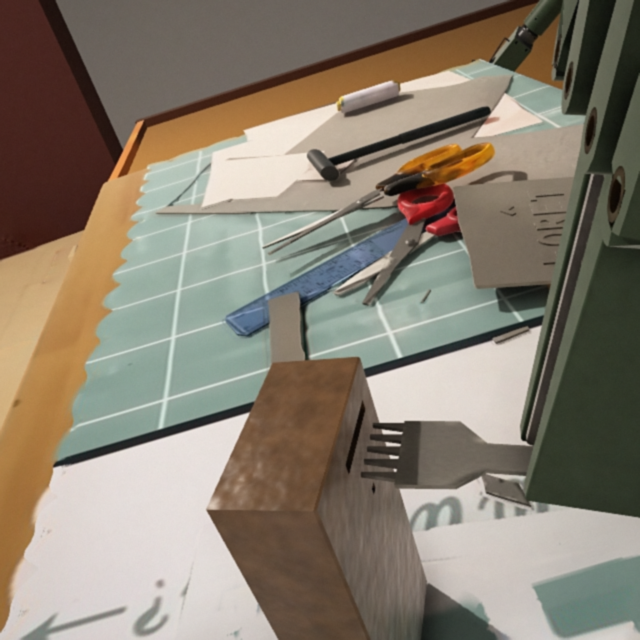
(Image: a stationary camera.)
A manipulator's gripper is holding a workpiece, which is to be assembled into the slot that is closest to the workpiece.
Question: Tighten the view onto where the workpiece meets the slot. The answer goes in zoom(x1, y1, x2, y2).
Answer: zoom(320, 340, 620, 640)
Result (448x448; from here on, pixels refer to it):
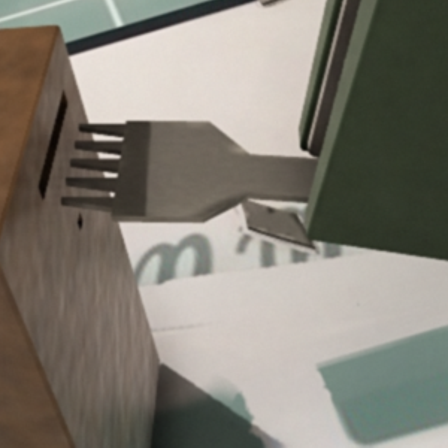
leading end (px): (68, 163)
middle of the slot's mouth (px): (53, 142)
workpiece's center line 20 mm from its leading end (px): (198, 171)
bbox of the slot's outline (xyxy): [37, 88, 67, 202]
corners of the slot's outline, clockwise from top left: (63, 88), (67, 103), (43, 202), (37, 187)
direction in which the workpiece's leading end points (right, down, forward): [-0.97, -0.01, 0.25]
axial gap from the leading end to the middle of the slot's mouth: 1.5 mm
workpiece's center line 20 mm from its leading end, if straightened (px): (196, 160)
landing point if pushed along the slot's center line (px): (59, 163)
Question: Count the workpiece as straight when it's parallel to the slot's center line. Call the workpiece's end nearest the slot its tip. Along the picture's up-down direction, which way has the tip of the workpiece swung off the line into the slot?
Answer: Upward
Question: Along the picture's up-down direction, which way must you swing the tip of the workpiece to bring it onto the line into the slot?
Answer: Downward
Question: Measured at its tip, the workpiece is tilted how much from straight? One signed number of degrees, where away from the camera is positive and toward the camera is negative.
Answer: -7°
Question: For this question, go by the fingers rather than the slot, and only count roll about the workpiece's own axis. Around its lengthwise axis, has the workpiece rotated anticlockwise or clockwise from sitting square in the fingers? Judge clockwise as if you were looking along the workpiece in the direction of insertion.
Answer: anticlockwise
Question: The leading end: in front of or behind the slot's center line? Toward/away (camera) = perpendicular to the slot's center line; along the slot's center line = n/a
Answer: behind
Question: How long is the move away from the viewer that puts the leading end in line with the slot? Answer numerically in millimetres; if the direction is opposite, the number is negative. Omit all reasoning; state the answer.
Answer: -2.5
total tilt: 8°
